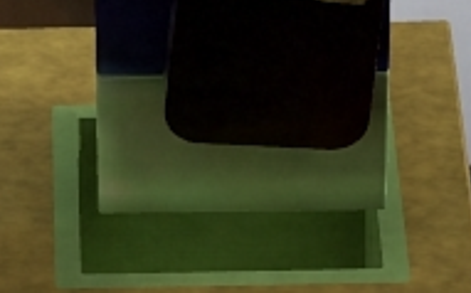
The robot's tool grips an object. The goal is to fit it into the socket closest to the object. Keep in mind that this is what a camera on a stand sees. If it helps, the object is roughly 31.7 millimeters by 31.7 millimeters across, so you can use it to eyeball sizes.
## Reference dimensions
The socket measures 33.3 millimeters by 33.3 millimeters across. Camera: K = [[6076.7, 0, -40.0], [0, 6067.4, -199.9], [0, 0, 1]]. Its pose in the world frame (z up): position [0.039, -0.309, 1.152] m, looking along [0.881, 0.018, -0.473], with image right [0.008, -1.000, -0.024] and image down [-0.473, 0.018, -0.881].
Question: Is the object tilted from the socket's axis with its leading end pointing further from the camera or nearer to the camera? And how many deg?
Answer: further, 8 degrees
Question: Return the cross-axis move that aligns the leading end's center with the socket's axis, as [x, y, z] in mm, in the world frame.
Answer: [-2.8, 1.5, 0.0]
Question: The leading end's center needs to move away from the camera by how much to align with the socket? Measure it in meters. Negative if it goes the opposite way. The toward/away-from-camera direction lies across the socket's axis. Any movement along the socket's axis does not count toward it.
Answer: -0.0028
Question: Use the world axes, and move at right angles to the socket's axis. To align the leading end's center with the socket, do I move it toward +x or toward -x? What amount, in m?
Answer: -x, 0.0028 m
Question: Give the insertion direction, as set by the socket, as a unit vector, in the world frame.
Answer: [0.00, 0.00, -1.00]
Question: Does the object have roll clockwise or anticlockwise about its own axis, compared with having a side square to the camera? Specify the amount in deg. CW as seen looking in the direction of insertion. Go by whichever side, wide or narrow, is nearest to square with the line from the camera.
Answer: anticlockwise, 1 degree
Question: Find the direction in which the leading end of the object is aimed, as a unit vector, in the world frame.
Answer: [0.14, 0.00, -0.99]
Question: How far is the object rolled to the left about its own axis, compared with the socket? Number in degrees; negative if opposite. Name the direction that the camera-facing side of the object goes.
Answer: 1
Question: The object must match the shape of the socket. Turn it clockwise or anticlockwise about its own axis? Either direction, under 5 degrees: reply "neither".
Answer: neither
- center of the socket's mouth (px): (226, 191)
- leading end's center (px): (239, 122)
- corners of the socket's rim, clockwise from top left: (76, 117), (366, 112), (383, 268), (80, 274)
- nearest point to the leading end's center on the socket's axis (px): (226, 135)
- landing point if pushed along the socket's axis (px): (239, 178)
